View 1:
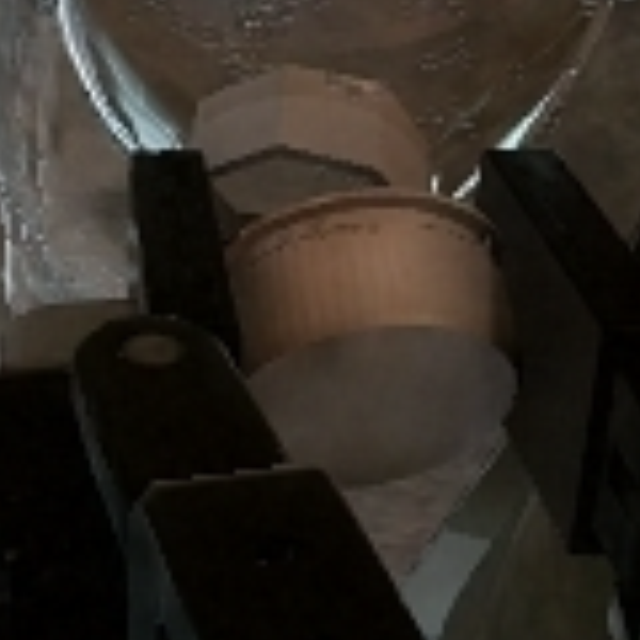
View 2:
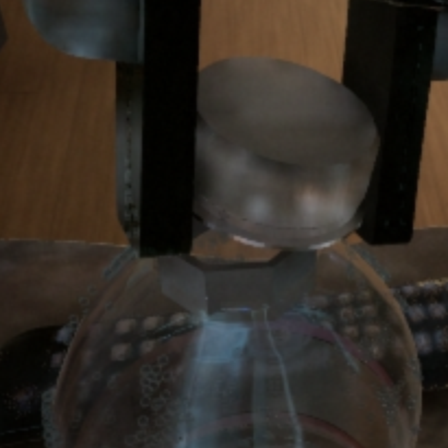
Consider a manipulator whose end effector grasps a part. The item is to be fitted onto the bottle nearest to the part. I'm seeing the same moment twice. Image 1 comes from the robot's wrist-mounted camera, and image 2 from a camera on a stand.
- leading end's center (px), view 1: (344, 289)
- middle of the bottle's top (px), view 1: (293, 237)
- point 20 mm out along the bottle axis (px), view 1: (276, 402)
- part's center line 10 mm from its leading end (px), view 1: (365, 377)
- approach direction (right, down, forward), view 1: [0.16, -0.74, 0.66]
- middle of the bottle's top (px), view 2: (236, 217)
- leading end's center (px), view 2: (270, 183)
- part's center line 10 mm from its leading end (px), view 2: (286, 132)
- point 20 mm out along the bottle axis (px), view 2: (229, 111)
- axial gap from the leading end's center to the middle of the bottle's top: 5.8 mm
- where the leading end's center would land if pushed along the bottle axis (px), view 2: (271, 211)
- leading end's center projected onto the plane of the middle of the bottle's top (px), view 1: (347, 243)
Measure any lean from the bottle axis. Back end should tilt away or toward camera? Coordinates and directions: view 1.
toward
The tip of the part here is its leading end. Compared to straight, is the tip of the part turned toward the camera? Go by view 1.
Yes
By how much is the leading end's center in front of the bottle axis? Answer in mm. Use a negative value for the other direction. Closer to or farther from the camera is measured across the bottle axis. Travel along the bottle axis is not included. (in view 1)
-0.3
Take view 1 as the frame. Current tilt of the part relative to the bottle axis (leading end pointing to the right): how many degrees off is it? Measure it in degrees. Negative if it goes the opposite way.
-14
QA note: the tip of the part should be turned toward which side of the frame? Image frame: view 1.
Right
